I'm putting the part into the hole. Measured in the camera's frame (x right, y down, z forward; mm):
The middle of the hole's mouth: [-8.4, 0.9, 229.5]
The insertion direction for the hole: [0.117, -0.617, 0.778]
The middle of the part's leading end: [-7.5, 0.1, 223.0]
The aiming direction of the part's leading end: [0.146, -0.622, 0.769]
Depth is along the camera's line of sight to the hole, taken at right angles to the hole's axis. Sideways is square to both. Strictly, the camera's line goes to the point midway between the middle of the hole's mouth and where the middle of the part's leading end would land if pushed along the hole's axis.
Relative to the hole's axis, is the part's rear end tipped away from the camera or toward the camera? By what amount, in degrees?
away, 1°

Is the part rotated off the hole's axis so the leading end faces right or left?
right

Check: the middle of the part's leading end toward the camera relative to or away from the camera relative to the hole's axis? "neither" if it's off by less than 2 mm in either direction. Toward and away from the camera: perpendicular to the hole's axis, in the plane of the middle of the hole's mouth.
toward

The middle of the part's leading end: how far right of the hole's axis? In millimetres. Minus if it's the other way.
0.5
